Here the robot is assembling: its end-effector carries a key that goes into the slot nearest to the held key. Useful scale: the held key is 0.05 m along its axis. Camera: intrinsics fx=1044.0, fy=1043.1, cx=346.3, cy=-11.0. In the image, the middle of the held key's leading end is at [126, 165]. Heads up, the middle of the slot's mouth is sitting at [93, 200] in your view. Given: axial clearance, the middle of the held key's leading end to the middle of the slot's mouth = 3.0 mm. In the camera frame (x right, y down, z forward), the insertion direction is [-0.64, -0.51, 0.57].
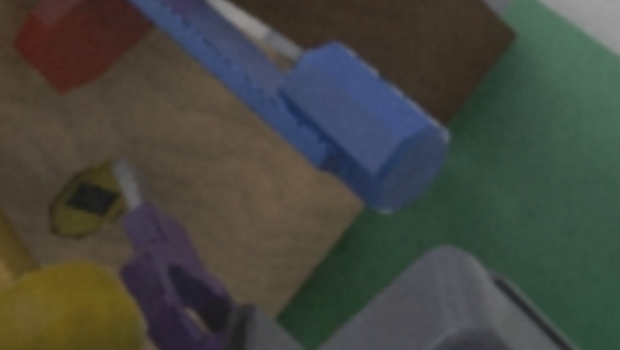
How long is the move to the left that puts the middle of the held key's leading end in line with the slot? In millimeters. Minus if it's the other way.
9.1
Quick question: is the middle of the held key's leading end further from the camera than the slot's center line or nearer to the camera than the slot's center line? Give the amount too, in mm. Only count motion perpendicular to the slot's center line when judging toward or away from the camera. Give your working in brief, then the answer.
Leading end at [126, 165], slot at [93, 200]
Gap along the axis ≈ 3.0 mm
Pushed straight in, it lands at [118, 155]
Its miss has a component of 18.3 px nearer to the camera
Scale that way ≈ 3.02 px/mm
Offset = 18.3 / 3.02 = 6.1 mm
=> nearer, 6.1 mm
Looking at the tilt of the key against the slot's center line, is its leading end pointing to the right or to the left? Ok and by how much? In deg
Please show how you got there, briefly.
Leading end at [126, 165]
30 mm back along its center line: [181, 284]
If it were straight, that would be at [213, 267]
The difference has a component of 35.6 px to the left
At about 5.83 px/mm, that's 35.6 / 5.83 = 6.1 mm
Its tail end leans asin(6.1 / 30) = 12° that way, so its leading end points to the right
=> right, 12°
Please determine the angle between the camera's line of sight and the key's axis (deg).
51°
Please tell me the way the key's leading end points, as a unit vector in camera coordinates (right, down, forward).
[-0.47, -0.60, 0.65]
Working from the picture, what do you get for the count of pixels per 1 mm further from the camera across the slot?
3.0
